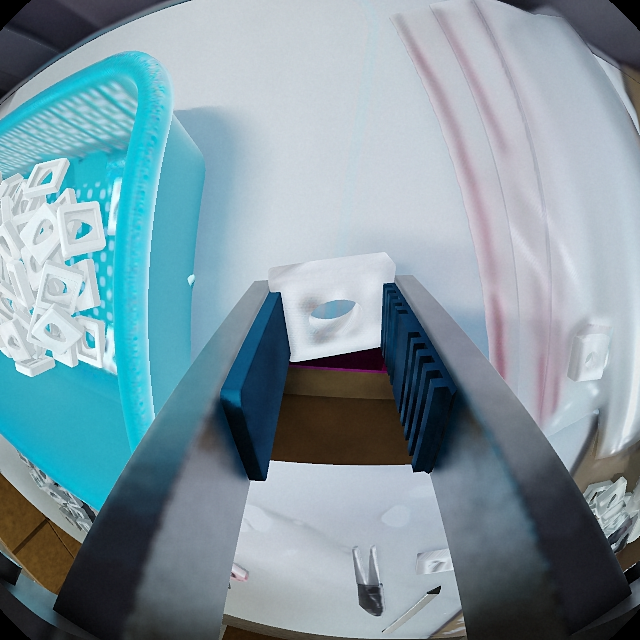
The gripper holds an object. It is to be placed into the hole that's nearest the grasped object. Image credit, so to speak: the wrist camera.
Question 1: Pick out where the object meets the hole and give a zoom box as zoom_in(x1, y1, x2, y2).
zoom_in(240, 230, 440, 430)
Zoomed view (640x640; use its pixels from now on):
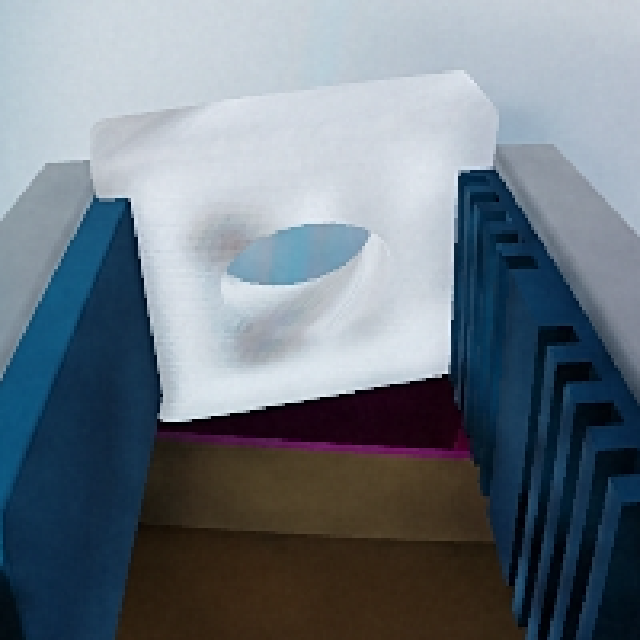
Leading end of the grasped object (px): (305, 378)
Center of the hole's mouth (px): (303, 399)
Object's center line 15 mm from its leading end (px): (300, 255)
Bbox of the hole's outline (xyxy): [107, 348, 495, 452]
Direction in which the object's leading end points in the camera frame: [0.06, 0.78, 0.62]
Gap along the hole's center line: 0.3 cm
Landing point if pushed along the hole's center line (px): (302, 401)
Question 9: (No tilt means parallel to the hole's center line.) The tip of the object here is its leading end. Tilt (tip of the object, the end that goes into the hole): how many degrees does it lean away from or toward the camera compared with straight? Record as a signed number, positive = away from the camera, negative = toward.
8°
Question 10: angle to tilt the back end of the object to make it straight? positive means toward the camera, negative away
-8°
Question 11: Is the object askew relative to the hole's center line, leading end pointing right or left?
Right
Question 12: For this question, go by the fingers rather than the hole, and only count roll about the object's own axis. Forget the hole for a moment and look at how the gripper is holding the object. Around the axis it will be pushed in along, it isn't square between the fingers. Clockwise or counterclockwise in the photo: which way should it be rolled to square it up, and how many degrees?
clockwise, 11 degrees
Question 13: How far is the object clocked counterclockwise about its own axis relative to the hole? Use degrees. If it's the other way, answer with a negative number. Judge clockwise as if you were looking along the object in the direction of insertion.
11
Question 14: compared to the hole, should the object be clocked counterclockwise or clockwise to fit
clockwise
